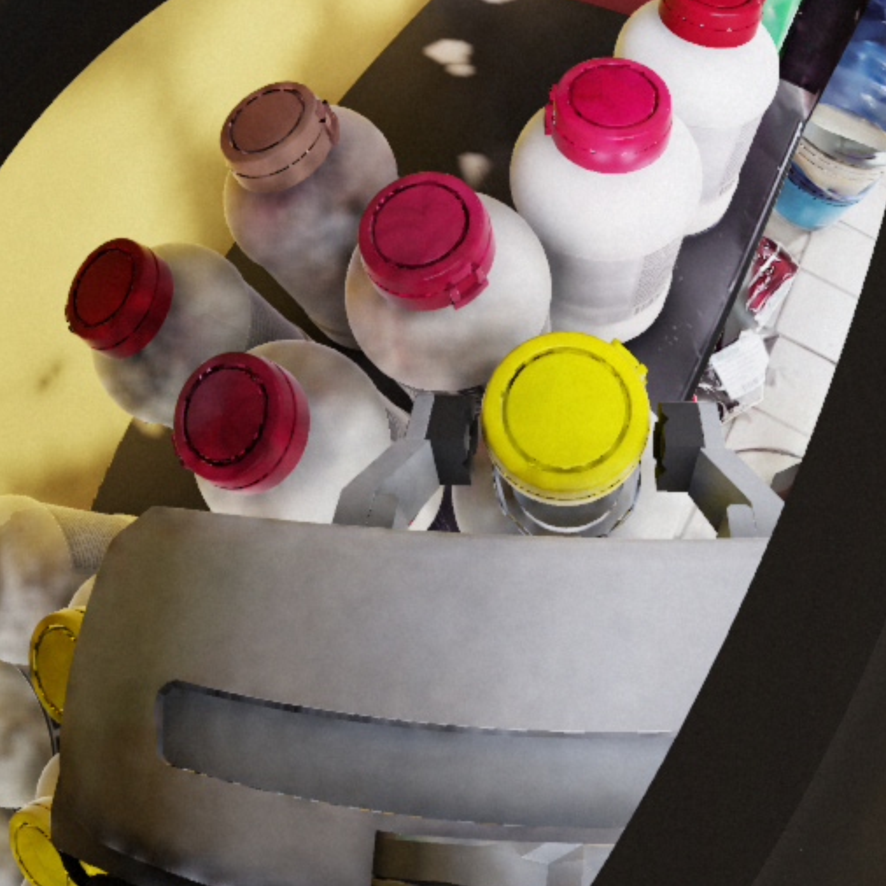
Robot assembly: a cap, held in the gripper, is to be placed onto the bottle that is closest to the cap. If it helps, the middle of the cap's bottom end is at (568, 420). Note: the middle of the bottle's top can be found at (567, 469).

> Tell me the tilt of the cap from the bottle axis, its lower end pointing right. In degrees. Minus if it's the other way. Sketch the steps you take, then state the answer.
Lower end at (568, 420)
10 mm back along its center line: (568, 412)
If it were straight, that would be at (568, 412)
The difference has a component of 0.4 px right
At about 3.96 px/mm, that's 0.4 / 3.96 = 0.1 mm
Its back end leans asin(0.1 / 10) = 1° that way, so its lower end points left
=> -1

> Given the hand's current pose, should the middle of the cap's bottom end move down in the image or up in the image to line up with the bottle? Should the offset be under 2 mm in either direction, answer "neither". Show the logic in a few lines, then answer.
Lower end at (568, 420), bottle at (567, 469)
Gap along the axis ≈ 1.6 mm
Pushed straight on, it lands at (568, 422)
Its miss has a component of 47.7 px up in the image
Scale that way ≈ 3.67 px/mm
Offset = 47.7 / 3.67 = 13.0 mm
=> down

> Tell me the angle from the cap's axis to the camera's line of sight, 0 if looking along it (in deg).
12°

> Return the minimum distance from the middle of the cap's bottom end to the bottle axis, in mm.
13.0 mm
